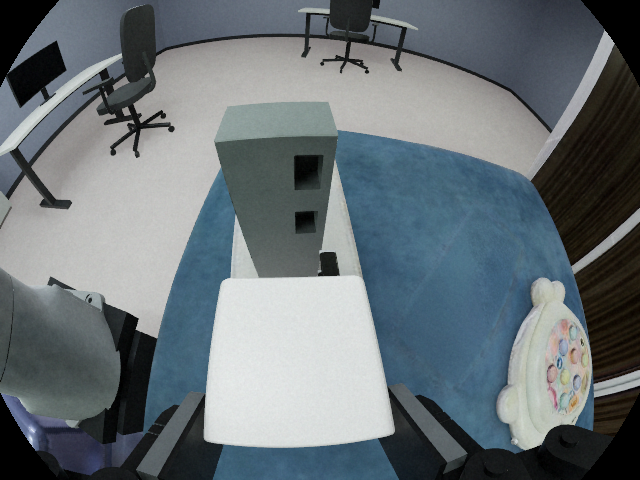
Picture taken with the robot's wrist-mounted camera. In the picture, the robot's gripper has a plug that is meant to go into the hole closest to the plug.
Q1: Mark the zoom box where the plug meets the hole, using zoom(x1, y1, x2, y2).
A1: zoom(180, 120, 450, 390)
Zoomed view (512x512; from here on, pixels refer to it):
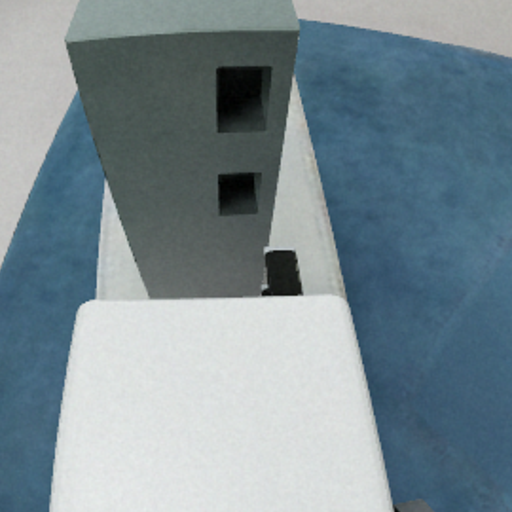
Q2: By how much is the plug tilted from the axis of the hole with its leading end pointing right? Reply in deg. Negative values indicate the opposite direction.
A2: +0.4
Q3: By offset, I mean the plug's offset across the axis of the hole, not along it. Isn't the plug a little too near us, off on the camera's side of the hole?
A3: Yes
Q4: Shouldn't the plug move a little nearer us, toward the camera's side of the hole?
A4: No
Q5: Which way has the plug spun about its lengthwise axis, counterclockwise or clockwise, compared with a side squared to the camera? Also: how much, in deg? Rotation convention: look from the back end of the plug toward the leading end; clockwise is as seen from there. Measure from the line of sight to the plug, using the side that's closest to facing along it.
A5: 9.3 deg clockwise
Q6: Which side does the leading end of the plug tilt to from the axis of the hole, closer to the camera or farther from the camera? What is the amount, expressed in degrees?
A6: 13.1 deg farther
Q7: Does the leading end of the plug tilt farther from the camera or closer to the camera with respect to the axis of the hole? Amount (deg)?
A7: 13.1 deg farther
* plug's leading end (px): [277, 267]
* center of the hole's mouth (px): [239, 195]
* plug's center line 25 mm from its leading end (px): [290, 368]
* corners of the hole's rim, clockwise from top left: [218, 174], [261, 172], [257, 214], [219, 215]
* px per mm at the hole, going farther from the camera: 2.2
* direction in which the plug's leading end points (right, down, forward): [-0.09, -0.71, 0.70]
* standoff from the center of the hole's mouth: 26.1 mm
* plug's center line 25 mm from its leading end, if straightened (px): [291, 378]
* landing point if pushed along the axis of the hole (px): [264, 173]
